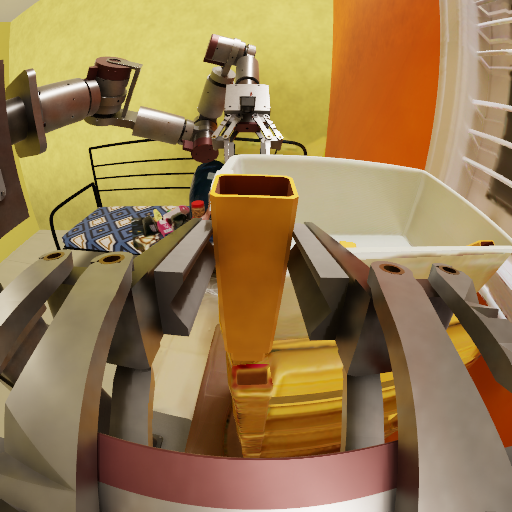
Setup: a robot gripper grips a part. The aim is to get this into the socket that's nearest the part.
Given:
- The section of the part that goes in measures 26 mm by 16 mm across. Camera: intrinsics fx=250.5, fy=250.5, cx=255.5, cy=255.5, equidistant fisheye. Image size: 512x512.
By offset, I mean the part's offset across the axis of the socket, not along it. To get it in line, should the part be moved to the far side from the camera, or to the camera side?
To the camera side, 6.7 mm.

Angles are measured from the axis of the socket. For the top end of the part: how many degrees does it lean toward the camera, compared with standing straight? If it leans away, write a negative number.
+7°

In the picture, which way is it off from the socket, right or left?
left

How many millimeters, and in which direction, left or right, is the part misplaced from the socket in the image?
3.5 mm, left

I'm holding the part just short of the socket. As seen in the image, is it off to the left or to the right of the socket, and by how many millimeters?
To the left, 3.5 mm
